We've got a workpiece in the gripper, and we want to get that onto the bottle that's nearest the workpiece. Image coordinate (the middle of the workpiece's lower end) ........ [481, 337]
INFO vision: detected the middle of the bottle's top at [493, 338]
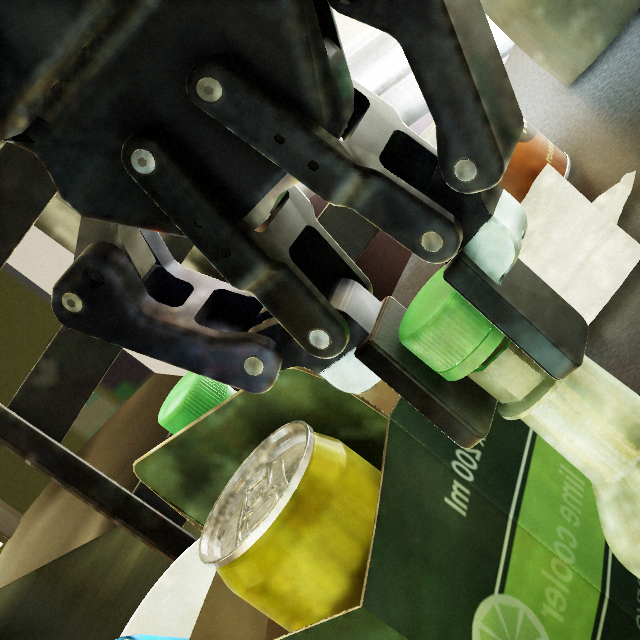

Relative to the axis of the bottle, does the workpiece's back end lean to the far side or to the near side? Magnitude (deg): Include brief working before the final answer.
If it were straight, the workpiece would be seen about 69° from end-on
It's seen about 72° from end-on
Its back end leans 72 - 69 = 3° to the far side, so its leading end points to the near side
So: Far side, 3 deg
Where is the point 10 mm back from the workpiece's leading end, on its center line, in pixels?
[450, 311]
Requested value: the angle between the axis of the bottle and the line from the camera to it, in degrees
69 deg
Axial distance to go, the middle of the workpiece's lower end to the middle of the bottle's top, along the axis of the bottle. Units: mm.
3.1 mm
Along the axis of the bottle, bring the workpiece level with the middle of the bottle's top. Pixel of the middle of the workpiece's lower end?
[491, 344]
